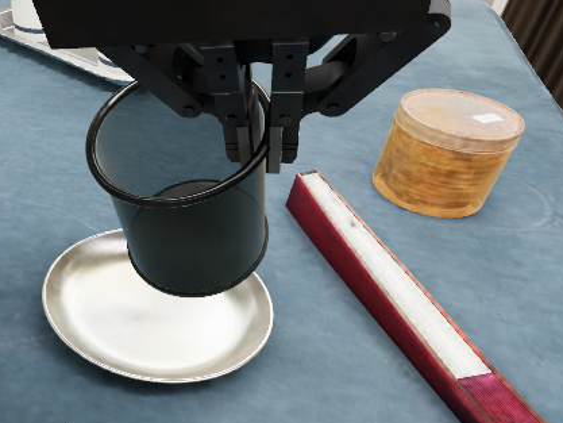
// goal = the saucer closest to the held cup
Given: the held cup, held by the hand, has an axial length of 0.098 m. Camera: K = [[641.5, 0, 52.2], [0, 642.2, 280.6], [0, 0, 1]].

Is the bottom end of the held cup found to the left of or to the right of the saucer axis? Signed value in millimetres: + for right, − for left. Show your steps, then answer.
Leading end at [196, 237], saucer at [155, 294]
Gap along the axis ≈ 28.6 mm
Pushed straight in, it lands at [188, 273]
Its miss has a component of 28.6 px right
Scale that way ≈ 1.62 px/mm
Offset = 28.6 / 1.62 = 17.7 mm
Answer: +17.7
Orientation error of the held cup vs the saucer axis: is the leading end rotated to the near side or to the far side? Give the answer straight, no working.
far side
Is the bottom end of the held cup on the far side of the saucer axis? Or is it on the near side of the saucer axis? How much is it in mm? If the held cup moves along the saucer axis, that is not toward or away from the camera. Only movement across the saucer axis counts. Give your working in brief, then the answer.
Leading end at [196, 237], saucer at [155, 294]
Gap along the axis ≈ 28.6 mm
Pushed straight in, it lands at [188, 273]
Its miss has a component of 26.1 px to the far side
Scale that way ≈ 1.02 px/mm
Offset = 26.1 / 1.02 = 25.6 mm
Answer: far side, 25.6 mm
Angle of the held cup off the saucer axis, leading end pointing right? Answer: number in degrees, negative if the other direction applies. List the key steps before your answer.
Leading end at [196, 237]
50 mm back along its center line: [185, 187]
If it were straight, that would be at [210, 165]
The difference has a component of 21.3 px left
At about 1.84 px/mm, that's 21.3 / 1.84 = 11.6 mm
Its top leans asin(11.6 / 50) = 13° that way, so its leading end points right
Answer: +13
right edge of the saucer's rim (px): [268, 315]
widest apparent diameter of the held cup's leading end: 142 px
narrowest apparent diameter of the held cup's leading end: 114 px
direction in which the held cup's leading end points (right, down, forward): [0.30, 0.50, 0.81]
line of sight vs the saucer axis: 49 degrees
